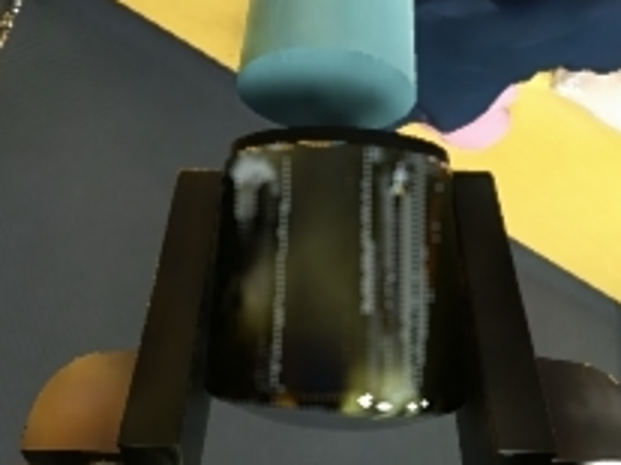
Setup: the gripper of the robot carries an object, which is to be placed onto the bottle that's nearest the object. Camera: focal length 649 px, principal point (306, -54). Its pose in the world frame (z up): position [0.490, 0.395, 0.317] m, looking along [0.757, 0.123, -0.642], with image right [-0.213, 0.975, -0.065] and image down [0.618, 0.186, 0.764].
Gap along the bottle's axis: 10.6 mm

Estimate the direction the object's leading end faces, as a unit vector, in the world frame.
[-0.15, -0.04, -0.99]
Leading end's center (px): (338, 154)

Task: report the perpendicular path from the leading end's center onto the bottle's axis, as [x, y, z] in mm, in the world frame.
[0.9, -2.6, 0.0]
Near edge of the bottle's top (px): (325, 48)
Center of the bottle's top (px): (324, 96)

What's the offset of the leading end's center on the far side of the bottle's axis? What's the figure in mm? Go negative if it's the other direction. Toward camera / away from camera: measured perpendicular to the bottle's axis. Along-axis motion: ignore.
-0.3
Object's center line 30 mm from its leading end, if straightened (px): (331, 367)

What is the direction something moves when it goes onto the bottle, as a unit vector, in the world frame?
[0.00, 0.00, -1.00]

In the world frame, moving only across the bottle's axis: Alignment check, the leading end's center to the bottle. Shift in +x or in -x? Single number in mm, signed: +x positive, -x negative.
0.9

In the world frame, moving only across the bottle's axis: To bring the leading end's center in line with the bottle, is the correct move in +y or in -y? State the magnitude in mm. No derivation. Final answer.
-y, 2.6 mm
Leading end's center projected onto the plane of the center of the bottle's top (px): (340, 96)
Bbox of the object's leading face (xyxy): [229, 122, 449, 178]

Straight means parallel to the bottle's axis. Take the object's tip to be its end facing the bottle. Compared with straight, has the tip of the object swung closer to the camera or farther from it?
closer

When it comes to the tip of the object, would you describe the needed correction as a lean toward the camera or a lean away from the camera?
Away
